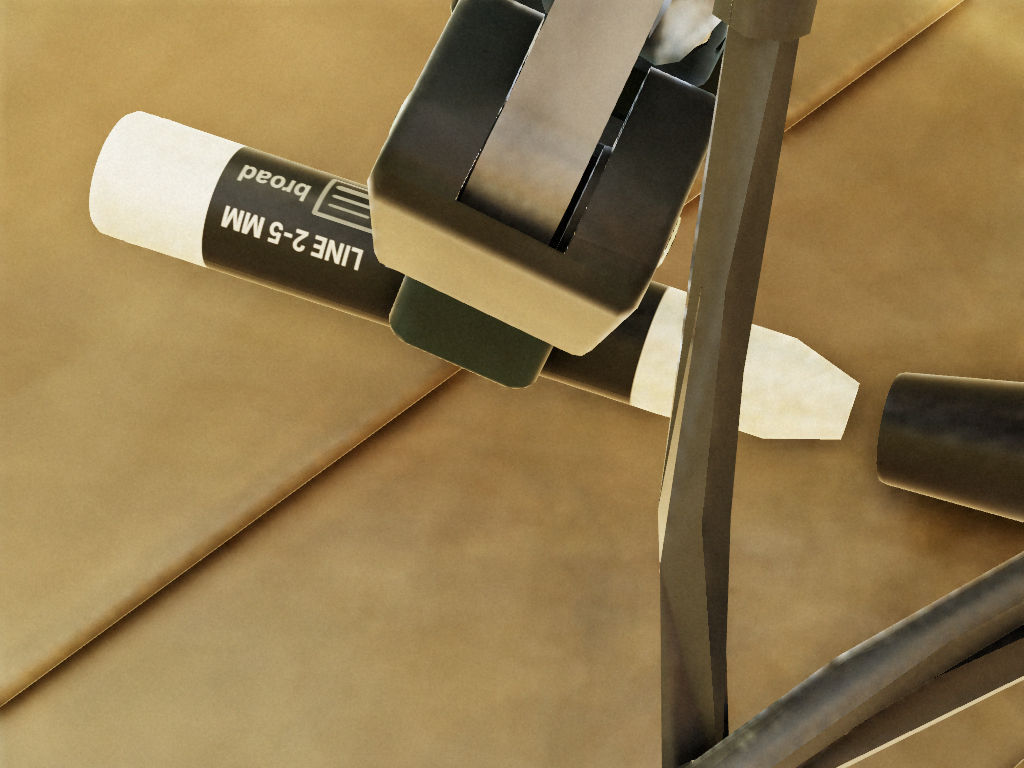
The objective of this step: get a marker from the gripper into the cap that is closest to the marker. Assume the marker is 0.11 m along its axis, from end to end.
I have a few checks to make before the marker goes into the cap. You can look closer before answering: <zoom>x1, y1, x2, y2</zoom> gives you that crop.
<zoom>530, 230, 920, 620</zoom>
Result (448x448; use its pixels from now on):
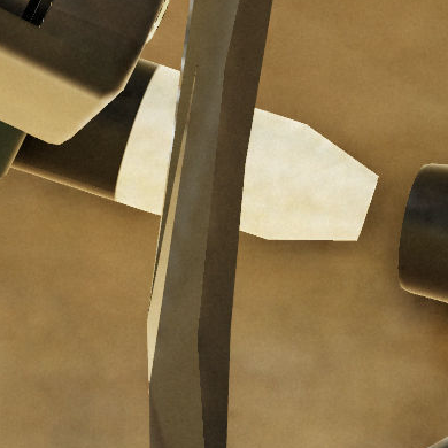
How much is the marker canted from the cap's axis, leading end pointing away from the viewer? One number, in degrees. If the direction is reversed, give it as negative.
11
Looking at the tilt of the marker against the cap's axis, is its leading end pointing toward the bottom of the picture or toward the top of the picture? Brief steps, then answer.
Leading end at (367, 208)
30 mm back along its center line: (127, 129)
If it were straight, that would be at (129, 166)
The difference has a component of 35.1 px toward the top of the picture
At about 8.25 px/mm, that's 35.1 / 8.25 = 4.3 mm
Its tail end leans asin(4.3 / 30) = 8° that way, so its leading end points toward the bottom of the picture
=> Down
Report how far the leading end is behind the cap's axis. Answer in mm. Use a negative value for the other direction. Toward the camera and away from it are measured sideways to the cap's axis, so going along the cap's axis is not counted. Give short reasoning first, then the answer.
Leading end at (367, 208), cap at (417, 227)
Gap along the axis ≈ 5.8 mm
Pushed straight in, it lands at (416, 217)
Its miss has a component of 2.8 px toward the viewer
Scale that way ≈ 1.67 px/mm
Offset = 2.8 / 1.67 = 1.7 mm
=> -1.7
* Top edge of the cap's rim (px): (428, 165)
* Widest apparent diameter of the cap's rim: 124 px
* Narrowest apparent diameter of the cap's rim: 24 px
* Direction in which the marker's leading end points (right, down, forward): [0.94, 0.31, -0.17]
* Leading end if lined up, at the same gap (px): (369, 218)
